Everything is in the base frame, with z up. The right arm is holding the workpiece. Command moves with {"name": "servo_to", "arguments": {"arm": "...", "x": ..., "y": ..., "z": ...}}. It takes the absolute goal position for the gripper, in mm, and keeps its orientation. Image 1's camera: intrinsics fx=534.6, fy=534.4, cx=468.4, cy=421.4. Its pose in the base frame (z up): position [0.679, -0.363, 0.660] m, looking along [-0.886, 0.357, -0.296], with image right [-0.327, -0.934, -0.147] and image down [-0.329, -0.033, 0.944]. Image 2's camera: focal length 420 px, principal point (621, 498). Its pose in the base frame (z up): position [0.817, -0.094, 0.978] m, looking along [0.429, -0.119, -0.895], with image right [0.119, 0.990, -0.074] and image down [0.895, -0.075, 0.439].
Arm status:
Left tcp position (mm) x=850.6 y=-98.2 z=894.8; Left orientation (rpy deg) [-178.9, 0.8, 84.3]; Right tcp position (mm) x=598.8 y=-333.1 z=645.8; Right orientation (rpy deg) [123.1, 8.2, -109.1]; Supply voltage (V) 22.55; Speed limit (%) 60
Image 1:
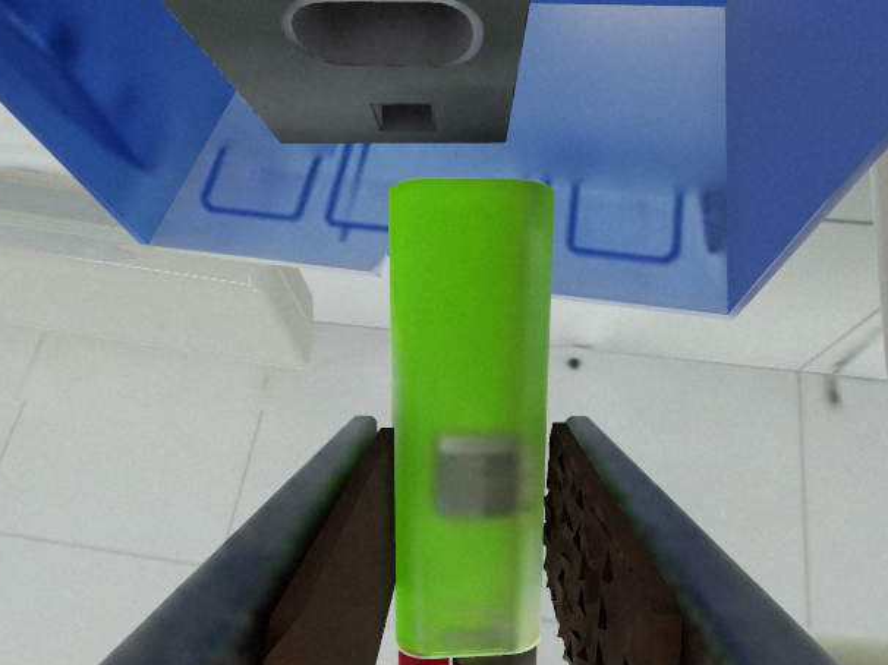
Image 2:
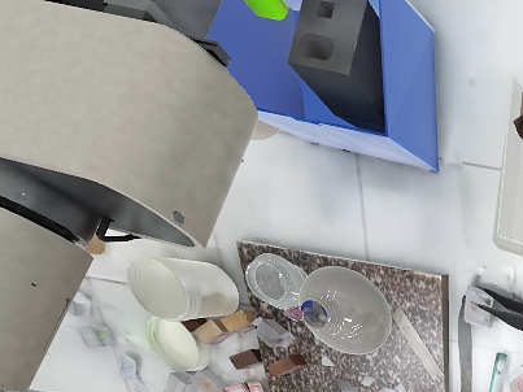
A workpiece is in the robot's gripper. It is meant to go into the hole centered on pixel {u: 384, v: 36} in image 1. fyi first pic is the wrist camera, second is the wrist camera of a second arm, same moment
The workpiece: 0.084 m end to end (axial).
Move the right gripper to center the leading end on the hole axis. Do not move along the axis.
{"name": "servo_to", "arguments": {"arm": "right", "x": 602.6, "y": -321.0, "z": 647.6}}
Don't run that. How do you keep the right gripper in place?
{"name": "servo_to", "arguments": {"arm": "right", "x": 598.8, "y": -333.1, "z": 645.8}}
